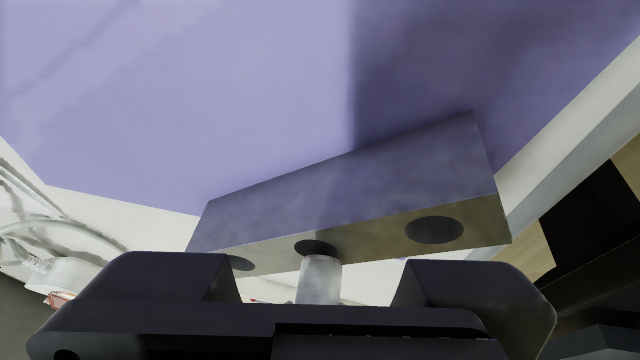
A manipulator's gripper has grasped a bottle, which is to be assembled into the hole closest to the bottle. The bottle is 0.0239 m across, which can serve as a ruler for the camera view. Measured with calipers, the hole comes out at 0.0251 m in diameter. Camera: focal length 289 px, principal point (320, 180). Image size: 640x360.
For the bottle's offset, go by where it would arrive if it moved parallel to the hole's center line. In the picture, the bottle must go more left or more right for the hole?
More left

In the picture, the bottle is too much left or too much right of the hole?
Too much right

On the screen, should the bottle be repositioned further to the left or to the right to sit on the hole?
It should be repositioned further to the left.

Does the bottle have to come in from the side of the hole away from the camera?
Yes

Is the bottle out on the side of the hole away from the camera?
Yes

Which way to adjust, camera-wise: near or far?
Near.

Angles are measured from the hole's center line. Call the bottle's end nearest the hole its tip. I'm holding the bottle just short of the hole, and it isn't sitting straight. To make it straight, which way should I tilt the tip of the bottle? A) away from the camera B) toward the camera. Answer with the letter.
A

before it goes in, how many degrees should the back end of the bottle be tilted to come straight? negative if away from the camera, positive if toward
+6°
